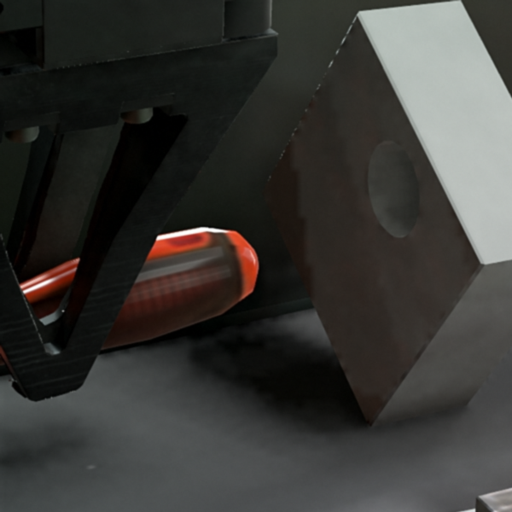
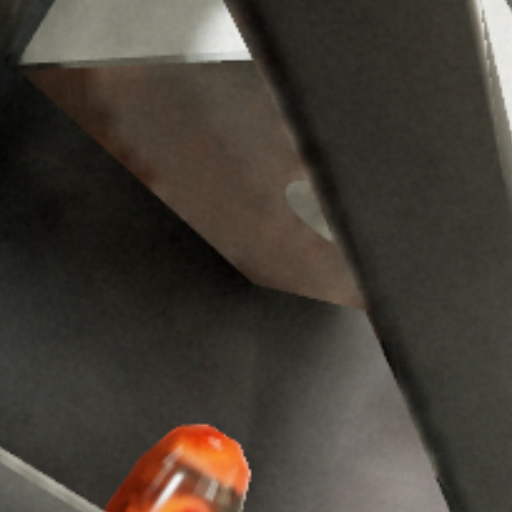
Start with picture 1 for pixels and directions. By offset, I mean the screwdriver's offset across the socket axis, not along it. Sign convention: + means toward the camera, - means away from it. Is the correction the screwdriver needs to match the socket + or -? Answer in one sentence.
The correction is +.
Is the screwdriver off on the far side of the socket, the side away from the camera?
Yes
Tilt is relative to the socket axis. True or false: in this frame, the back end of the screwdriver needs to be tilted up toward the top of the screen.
True
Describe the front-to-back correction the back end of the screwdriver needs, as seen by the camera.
Leaning toward the camera
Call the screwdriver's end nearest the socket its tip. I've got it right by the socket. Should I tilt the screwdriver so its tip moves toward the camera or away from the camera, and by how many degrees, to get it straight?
Tip away from the camera, 3.2°
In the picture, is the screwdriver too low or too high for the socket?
It's too low in the picture.
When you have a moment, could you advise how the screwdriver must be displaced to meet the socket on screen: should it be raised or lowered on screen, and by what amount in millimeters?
Raised, 9.4 mm
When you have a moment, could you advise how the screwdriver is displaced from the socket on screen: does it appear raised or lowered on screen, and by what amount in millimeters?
Lowered, 9.4 mm
